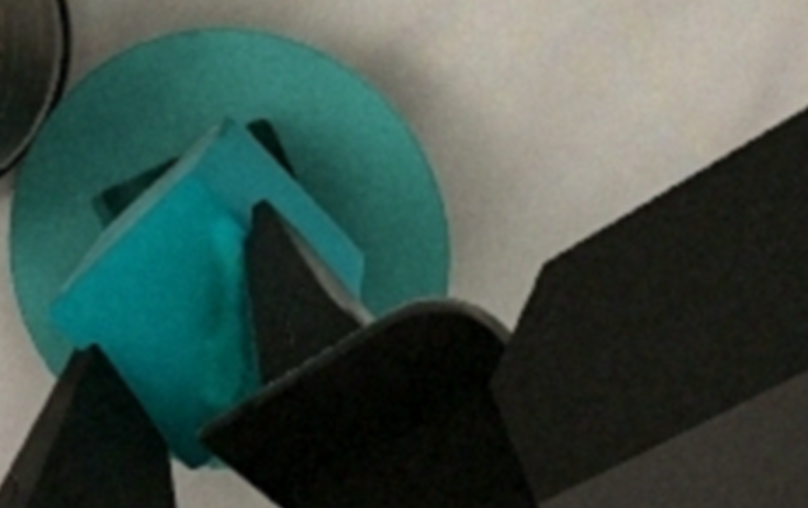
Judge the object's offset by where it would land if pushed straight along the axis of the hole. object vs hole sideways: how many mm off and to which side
3.4 mm, right

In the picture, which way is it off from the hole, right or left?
right

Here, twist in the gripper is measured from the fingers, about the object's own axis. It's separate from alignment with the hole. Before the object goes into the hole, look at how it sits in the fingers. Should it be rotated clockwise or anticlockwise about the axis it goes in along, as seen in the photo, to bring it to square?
It should be rotated clockwise.

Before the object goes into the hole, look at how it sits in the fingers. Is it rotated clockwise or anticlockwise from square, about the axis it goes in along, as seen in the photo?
It's rotated anticlockwise from square.

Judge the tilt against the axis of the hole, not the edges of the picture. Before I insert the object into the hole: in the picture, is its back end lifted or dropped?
Dropped

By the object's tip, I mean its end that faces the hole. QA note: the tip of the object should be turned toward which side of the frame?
Left

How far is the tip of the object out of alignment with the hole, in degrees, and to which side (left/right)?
7 degrees, right

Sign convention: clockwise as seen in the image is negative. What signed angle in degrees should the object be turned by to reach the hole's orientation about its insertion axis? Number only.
-18

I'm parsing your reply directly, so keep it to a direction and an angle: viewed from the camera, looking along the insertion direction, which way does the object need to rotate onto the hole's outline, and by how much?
clockwise 18°

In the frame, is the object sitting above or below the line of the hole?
Above
